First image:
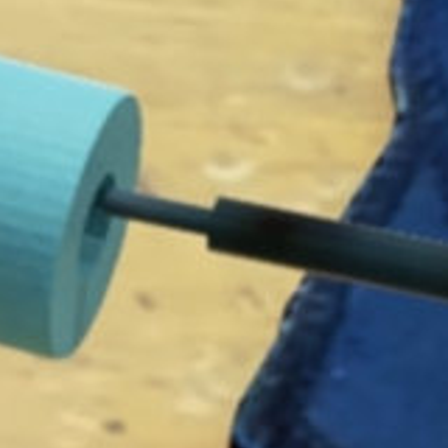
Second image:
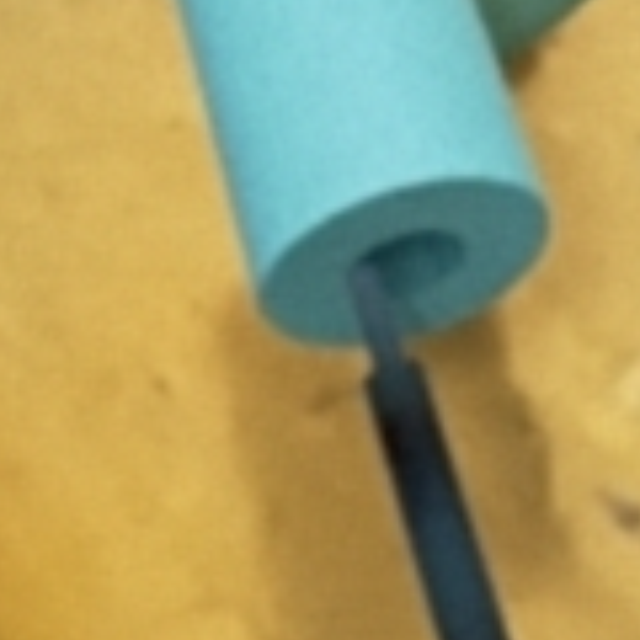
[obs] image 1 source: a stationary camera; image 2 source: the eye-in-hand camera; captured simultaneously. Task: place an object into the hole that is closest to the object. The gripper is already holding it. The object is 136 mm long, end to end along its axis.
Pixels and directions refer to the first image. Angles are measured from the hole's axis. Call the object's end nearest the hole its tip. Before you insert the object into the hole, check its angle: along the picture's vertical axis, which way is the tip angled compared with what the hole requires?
Down

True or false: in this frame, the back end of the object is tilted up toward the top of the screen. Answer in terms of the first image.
True

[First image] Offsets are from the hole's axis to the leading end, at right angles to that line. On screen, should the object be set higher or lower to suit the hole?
lower

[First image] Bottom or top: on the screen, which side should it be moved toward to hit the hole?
bottom

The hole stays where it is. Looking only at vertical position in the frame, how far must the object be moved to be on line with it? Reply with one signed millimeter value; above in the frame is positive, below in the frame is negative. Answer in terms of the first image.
-2 mm

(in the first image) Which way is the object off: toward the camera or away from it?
Toward the camera, 5 mm.
